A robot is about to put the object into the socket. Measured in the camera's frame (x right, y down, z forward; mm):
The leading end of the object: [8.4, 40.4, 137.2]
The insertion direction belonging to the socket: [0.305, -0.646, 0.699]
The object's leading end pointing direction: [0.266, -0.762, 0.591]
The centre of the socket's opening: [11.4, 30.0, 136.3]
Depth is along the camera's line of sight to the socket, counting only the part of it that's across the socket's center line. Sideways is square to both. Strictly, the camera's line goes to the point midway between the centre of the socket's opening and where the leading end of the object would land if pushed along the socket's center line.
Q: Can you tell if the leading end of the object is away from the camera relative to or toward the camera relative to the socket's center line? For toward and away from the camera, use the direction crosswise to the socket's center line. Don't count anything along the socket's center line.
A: Away
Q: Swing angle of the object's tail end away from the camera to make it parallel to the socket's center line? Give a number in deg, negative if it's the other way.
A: -9
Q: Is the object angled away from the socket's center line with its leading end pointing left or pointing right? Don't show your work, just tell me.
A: Left
